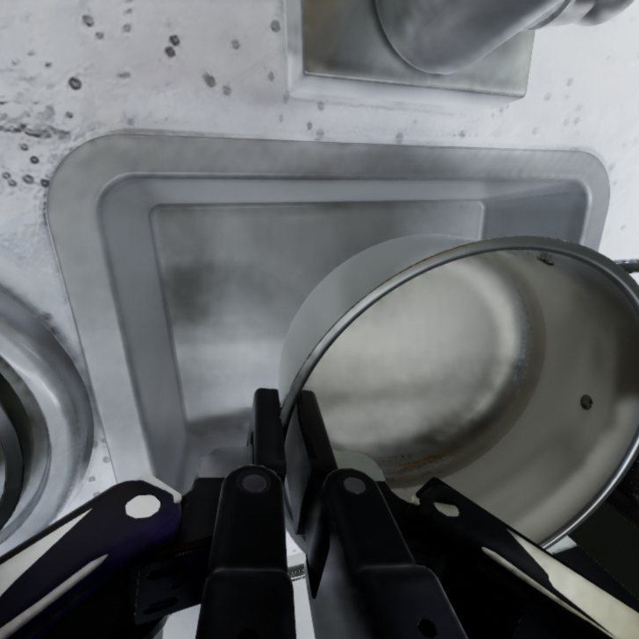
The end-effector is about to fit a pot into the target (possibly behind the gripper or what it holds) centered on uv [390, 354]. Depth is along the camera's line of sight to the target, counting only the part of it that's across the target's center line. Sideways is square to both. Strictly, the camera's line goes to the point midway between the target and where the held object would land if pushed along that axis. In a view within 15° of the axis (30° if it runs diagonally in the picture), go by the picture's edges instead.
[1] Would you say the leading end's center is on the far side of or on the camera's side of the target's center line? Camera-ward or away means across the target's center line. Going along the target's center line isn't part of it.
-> Far side
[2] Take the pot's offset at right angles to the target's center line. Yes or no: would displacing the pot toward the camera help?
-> Yes
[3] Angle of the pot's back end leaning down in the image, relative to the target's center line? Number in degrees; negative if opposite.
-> 7
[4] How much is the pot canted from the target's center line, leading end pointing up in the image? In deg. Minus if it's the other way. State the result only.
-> 7
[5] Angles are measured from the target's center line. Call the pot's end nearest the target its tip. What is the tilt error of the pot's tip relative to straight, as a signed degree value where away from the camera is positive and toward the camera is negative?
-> +5°
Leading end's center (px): [406, 363]
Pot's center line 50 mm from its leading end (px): [461, 427]
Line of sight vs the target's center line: 36°
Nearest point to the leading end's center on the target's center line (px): [402, 364]
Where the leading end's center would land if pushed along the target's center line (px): [393, 353]
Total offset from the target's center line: 1.8 mm
